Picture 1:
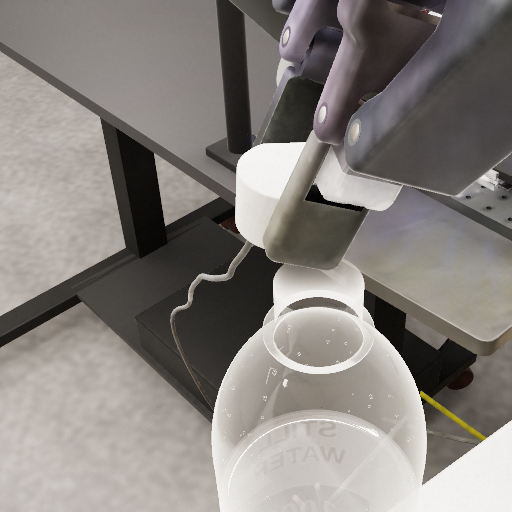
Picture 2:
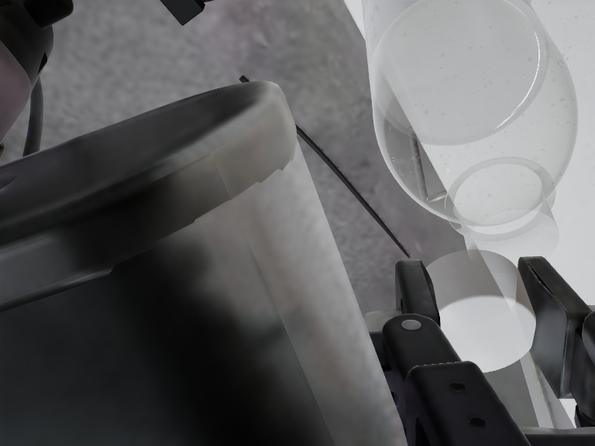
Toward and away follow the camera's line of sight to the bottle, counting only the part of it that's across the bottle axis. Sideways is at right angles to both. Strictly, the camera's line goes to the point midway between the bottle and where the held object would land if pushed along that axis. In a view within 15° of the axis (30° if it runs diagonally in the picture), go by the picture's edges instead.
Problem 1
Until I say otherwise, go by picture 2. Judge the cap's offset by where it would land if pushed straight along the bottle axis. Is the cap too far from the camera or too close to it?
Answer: Too far from the camera, by 1.1 mm.
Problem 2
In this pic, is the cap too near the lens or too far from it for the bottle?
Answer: Too far
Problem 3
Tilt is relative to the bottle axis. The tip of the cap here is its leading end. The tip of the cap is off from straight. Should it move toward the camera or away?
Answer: toward
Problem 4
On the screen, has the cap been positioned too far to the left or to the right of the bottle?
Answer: It has been positioned too far to the left.
